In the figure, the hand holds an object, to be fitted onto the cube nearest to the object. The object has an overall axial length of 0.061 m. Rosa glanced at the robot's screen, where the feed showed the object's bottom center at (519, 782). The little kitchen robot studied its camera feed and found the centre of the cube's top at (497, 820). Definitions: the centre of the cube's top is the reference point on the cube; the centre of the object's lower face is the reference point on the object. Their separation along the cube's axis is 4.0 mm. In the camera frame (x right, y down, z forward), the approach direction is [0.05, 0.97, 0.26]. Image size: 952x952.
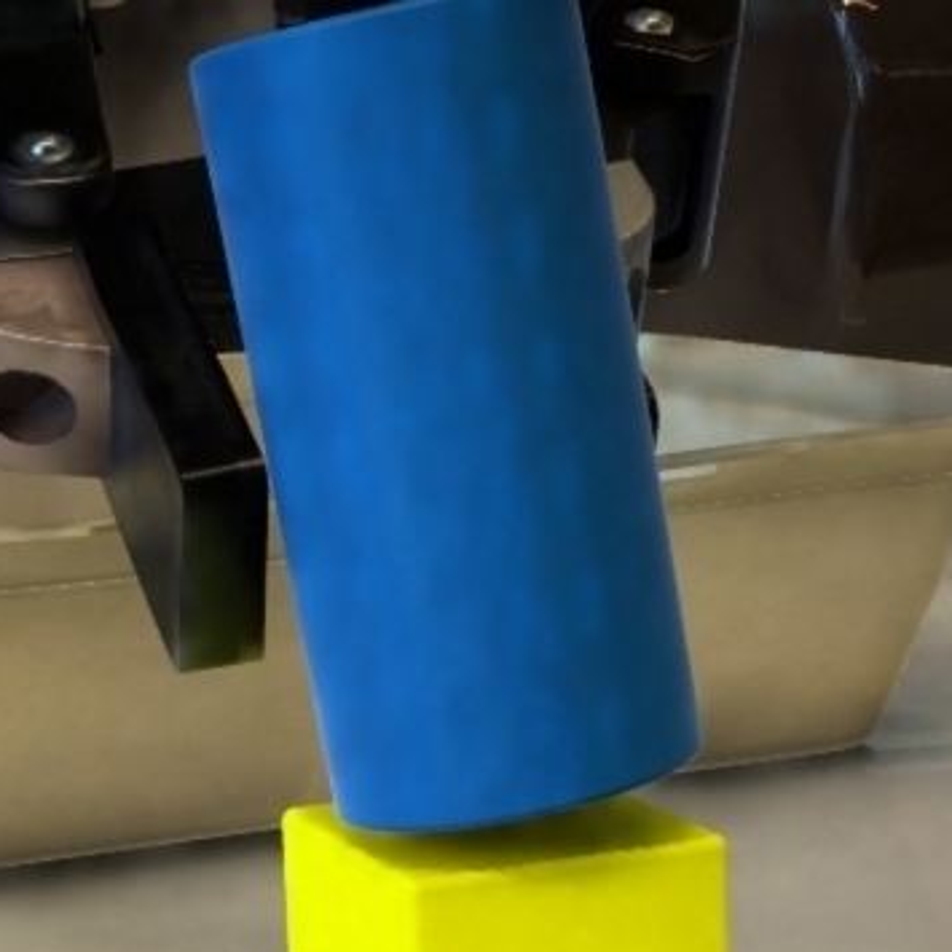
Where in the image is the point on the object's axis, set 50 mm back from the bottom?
(396, 160)
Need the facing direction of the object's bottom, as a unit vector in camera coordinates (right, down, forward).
[0.21, 0.96, 0.20]
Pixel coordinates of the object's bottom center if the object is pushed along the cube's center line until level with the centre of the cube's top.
(521, 830)
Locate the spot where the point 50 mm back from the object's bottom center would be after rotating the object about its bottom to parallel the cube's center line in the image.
(505, 145)
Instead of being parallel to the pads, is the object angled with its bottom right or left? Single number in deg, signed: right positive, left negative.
3
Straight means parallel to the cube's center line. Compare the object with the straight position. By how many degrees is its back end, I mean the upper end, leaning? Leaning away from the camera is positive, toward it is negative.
+2°
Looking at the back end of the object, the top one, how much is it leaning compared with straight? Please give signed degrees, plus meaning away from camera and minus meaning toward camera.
+2°
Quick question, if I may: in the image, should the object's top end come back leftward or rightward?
It should come back 10° rightward.
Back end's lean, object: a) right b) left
b
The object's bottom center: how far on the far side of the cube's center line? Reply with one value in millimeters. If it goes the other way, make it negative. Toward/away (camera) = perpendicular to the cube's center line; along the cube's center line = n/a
-3.7
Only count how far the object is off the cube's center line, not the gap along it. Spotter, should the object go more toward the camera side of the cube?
No
